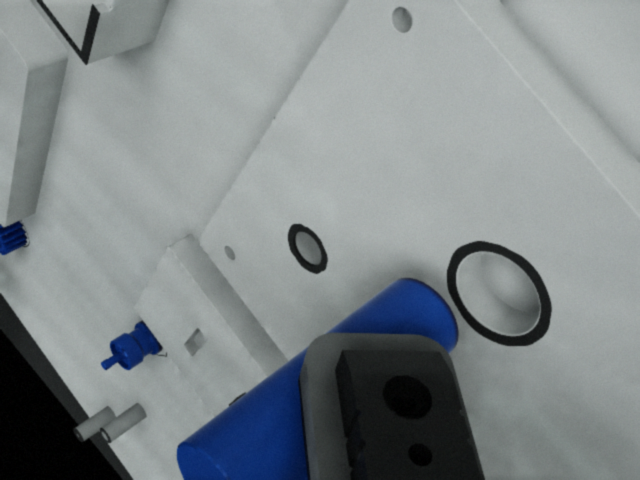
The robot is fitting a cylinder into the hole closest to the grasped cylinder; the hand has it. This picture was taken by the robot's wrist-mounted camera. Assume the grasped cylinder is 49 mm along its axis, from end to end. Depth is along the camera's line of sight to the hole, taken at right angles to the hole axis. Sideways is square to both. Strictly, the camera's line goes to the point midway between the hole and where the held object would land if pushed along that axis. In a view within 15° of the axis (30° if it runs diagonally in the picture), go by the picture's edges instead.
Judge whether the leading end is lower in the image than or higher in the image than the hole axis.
Higher
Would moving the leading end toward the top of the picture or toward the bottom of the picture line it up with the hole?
Down
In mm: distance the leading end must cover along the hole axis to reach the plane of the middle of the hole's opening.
12 mm
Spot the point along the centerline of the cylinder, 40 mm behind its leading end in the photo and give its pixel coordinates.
[259, 452]
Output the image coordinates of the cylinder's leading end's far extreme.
[402, 334]
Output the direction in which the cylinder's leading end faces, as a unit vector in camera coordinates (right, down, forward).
[0.68, -0.44, 0.59]
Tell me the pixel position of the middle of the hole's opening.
[496, 294]
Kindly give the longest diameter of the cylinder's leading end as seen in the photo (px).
91 px
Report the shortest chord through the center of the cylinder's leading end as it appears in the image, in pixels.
56 px
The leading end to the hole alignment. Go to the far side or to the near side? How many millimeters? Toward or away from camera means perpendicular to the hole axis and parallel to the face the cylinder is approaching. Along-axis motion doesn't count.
Near side, 5 mm
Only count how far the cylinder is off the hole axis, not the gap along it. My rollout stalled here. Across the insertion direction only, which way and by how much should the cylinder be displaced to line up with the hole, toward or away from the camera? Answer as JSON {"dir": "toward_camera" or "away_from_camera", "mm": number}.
{"dir": "toward_camera", "mm": 5}
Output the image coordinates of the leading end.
[422, 315]
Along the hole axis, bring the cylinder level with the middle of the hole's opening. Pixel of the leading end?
[459, 284]
